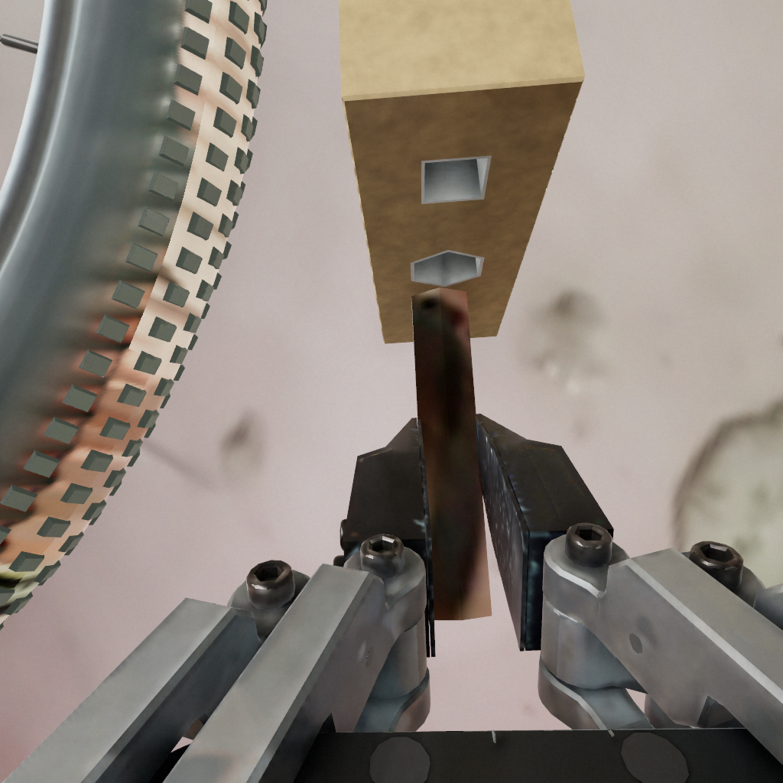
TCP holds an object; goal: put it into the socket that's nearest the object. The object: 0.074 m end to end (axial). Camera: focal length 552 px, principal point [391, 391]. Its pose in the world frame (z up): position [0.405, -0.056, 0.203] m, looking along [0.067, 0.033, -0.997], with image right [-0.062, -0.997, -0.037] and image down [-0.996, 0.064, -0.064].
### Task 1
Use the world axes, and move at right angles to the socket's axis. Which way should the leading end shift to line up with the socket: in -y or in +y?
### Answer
-y
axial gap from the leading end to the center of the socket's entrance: 8 mm
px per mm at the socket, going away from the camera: 2.0
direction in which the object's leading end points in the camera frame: [-0.07, -0.96, 0.26]
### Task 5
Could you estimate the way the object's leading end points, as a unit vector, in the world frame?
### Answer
[0.98, 0.02, -0.20]
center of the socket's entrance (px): [446, 269]
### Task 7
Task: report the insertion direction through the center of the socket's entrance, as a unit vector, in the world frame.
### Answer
[0.97, 0.00, -0.23]
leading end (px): [438, 299]
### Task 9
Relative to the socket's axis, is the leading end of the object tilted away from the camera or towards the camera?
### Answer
towards
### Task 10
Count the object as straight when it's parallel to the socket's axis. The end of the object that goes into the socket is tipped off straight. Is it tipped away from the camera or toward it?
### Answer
toward
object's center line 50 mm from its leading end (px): [459, 502]
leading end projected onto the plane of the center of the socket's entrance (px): [435, 271]
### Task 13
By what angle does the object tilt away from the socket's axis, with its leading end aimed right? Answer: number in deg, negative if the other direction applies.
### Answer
-0.9
